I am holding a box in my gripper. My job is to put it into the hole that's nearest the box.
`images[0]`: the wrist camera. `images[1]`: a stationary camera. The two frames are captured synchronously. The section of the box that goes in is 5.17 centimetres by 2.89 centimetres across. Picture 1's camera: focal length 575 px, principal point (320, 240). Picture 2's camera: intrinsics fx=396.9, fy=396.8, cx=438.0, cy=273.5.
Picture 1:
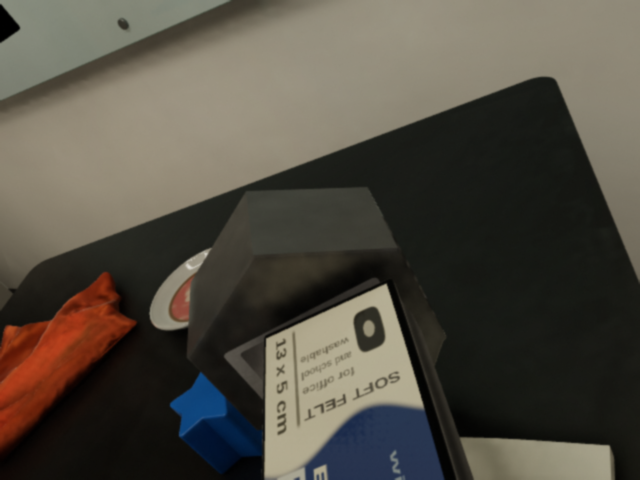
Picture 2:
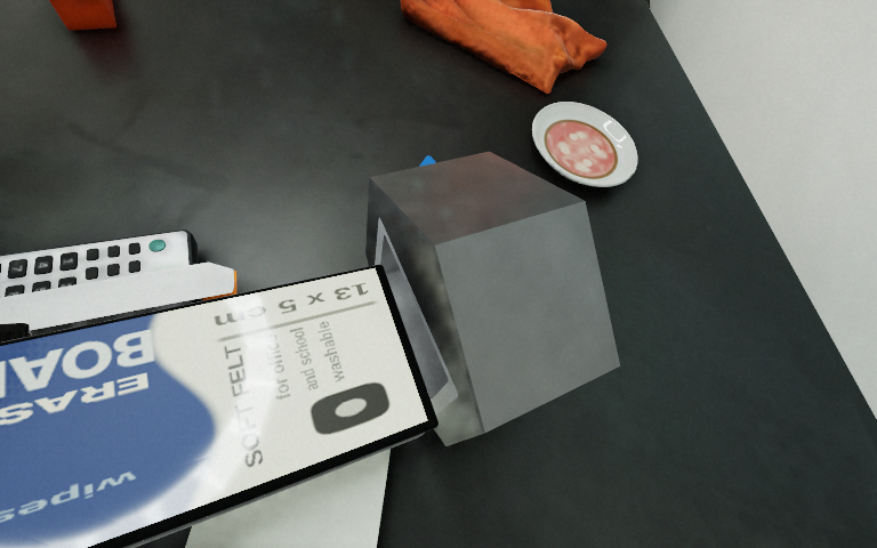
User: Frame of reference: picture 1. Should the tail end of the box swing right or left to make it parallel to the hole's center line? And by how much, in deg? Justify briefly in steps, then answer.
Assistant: Leading end at (343, 332)
50 mm back along its center line: (362, 442)
If it were straight, that would be at (375, 444)
The difference has a component of 12.6 px left
At about 3.4 px/mm, that's 12.6 / 3.4 = 3.7 mm
Its tail end leans asin(3.7 / 50) = 4° that way, so its leading end points right
Final answer: Right, 4°
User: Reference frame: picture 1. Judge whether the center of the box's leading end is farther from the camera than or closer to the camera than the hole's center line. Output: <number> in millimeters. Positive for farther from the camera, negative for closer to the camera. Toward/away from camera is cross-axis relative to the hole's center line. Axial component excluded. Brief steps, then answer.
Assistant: Picture 1: leading end at (343, 332), hole at (321, 348)
Picture 2: leading end at (402, 351), hole at (408, 318)
Let g be the gap along the axis, d the offset away from picture 1's camera, and s the offset to the right in picture 1
s ≈ 9.4 mm
In picture 1 it looks -3.5 mm out along the axis: 0.69 g + 0.72 d - 0.02 s = -3.5
In picture 2 it looks 5.3 mm out along the axis: 0.97 g + 0.23 d = 5.3
Solving: g = 8.5 mm, d = -12.7 mm
Final answer: -12.7
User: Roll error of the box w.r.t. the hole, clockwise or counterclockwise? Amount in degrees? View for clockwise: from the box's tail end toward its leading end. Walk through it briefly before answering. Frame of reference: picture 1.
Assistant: Across its leading end, its midline runs from (281, 360) to (407, 304)
Matched to the hole, that would run from (282, 360) to (407, 303)
So it's rolled about 1° clockwise
Final answer: Clockwise, 1°
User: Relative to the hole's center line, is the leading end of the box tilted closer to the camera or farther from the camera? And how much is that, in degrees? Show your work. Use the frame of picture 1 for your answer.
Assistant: Leading end at (343, 332)
50 mm back along its center line: (362, 442)
If it were straight, that would be at (375, 444)
The difference has a component of 4.8 px closer to the camera
At about 2.16 px/mm, that's 4.8 / 2.16 = 2.2 mm
Its tail end leans asin(2.2 / 50) = 3° that way, so its leading end points farther from the camera
Final answer: Farther, 3°
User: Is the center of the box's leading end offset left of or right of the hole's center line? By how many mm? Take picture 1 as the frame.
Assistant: Right, 9.4 mm
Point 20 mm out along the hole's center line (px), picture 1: (330, 385)
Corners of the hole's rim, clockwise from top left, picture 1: (239, 353), (366, 288), (400, 342), (280, 401)
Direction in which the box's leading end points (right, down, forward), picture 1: [-0.08, -0.51, 0.86]
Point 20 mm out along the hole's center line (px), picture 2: (355, 337)
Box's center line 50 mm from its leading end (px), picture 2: (232, 402)
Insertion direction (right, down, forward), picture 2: [0.90, -0.29, 0.34]
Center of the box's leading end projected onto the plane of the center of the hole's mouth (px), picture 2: (426, 342)
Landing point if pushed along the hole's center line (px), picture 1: (339, 318)
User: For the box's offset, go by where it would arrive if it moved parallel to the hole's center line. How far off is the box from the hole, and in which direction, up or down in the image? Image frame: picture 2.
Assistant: 9.7 mm down
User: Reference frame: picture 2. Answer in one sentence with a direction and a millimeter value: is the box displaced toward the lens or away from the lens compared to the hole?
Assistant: It is displaced 12.5 mm toward the lens.
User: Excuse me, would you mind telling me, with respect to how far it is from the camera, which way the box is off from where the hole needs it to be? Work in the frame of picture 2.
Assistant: Too near the camera
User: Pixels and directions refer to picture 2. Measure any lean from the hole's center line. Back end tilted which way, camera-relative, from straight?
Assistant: Toward the camera.
